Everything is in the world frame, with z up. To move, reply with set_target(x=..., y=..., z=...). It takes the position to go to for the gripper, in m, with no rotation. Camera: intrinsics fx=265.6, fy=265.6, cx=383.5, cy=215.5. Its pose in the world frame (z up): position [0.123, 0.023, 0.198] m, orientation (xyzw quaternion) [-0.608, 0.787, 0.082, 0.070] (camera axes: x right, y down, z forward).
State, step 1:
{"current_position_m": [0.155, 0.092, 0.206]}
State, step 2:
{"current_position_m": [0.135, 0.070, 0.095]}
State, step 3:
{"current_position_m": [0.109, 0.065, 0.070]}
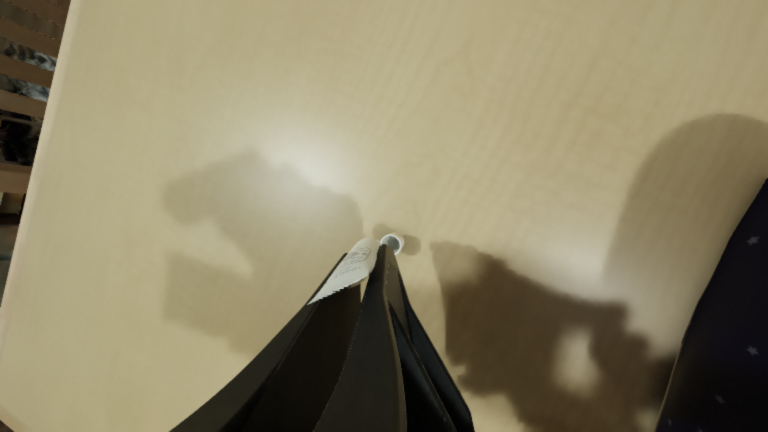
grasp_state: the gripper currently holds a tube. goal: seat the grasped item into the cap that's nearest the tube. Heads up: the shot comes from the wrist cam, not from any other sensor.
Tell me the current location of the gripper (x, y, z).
[0.109, 0.065, 0.070]
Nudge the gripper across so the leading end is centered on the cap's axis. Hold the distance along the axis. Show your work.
Now at [0.109, 0.065, 0.070]
Move by [-0.005, -0.001, 0.000]
x: 0.109 - 0.005 = 0.104
y: 0.065 - 0.001 = 0.064
z: 0.070 + 0.000 = 0.070
=> set_target(x=0.104, y=0.064, z=0.070)
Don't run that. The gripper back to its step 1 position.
set_target(x=0.155, y=0.092, z=0.206)
